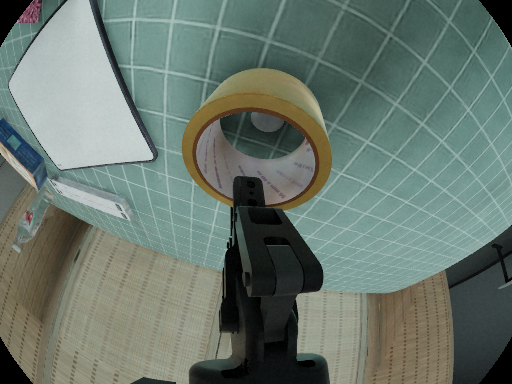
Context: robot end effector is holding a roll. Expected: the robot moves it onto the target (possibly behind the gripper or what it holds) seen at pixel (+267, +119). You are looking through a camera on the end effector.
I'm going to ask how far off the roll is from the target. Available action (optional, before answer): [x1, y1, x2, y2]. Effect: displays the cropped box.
[160, 40, 310, 190]
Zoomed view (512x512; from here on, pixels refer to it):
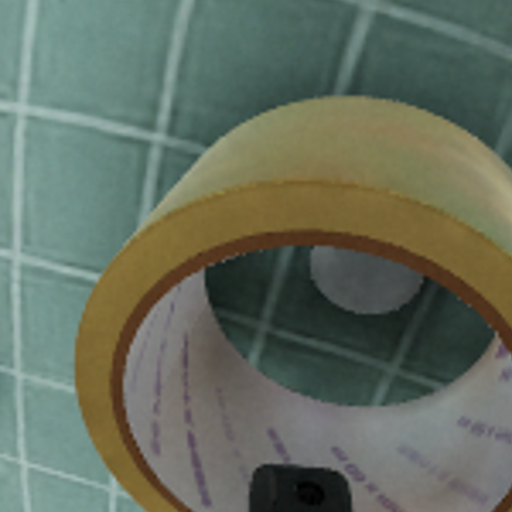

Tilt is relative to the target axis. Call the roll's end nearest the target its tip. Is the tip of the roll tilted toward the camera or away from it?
away

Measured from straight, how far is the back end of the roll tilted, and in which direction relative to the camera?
2°, toward the camera
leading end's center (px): (353, 286)
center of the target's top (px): (365, 270)
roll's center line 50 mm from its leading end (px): (323, 419)
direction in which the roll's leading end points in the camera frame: [0.14, -0.74, 0.66]
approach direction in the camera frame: [0.15, -0.76, 0.64]
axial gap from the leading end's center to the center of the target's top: 8.1 mm
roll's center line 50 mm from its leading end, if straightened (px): (320, 424)
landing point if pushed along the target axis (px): (357, 270)
